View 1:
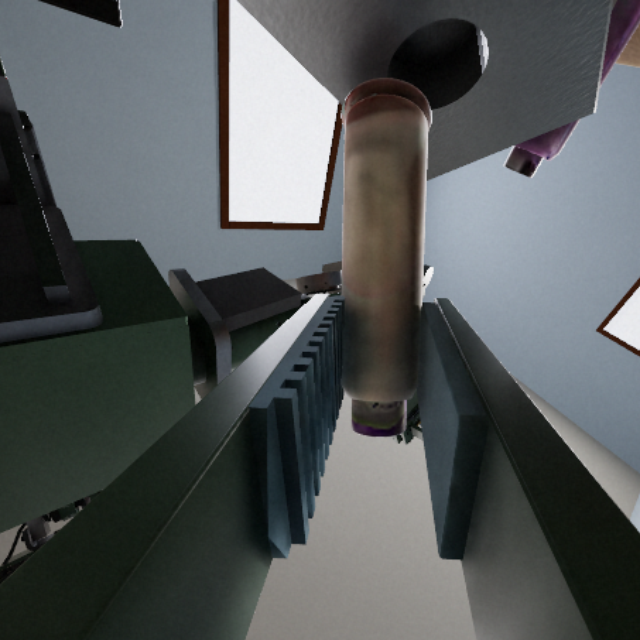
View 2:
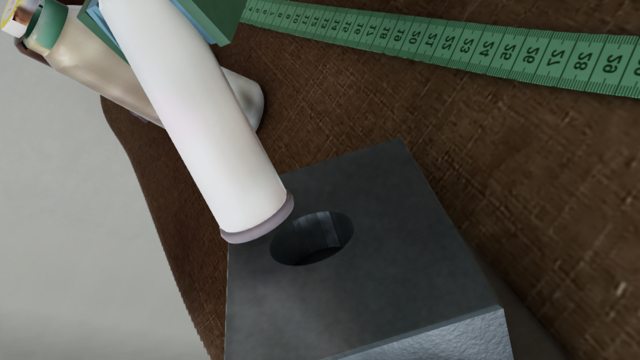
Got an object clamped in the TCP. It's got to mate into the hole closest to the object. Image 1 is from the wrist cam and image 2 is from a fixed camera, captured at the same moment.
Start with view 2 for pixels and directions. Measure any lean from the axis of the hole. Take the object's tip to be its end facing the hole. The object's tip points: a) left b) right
b
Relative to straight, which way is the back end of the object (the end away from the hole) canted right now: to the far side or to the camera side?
Far side
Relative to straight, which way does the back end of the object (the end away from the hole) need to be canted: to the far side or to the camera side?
Camera side
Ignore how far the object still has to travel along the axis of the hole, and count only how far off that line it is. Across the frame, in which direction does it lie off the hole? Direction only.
left
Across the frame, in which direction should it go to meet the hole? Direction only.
right
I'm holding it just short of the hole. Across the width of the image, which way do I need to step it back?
To the right.
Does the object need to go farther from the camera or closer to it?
Closer to the camera, by 6.7 mm.
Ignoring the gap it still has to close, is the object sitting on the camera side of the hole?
No
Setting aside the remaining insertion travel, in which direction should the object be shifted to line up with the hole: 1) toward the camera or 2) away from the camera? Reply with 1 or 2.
1
